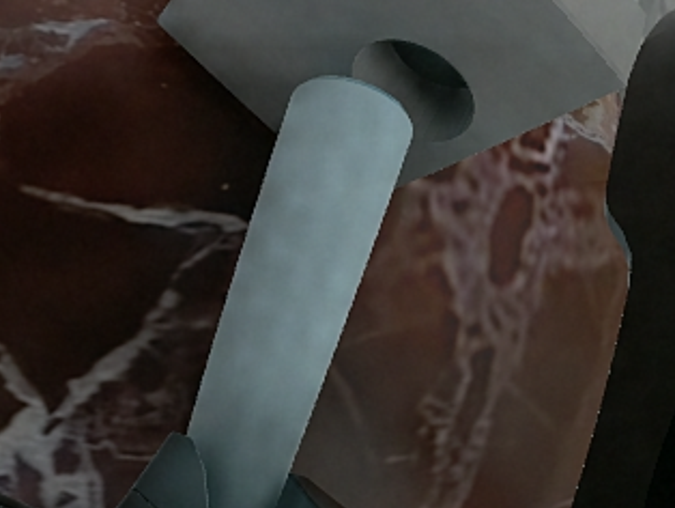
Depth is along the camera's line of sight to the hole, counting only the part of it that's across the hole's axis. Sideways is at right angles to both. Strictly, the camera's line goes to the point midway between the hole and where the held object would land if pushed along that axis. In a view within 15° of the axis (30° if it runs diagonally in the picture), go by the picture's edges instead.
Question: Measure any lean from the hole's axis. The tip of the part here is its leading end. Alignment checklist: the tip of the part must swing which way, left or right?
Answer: right

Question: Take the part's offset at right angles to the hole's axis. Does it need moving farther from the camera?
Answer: No.

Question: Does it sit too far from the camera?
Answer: Yes.

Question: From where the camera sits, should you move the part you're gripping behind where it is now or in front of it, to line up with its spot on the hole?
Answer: In front

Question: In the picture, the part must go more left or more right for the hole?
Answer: More right

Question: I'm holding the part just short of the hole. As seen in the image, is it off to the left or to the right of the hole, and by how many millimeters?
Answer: To the left, 8.8 mm

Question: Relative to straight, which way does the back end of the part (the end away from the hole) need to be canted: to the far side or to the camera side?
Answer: Camera side

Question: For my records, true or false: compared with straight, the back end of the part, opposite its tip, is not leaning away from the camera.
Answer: False

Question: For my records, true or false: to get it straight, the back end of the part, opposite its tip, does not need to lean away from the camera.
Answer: True
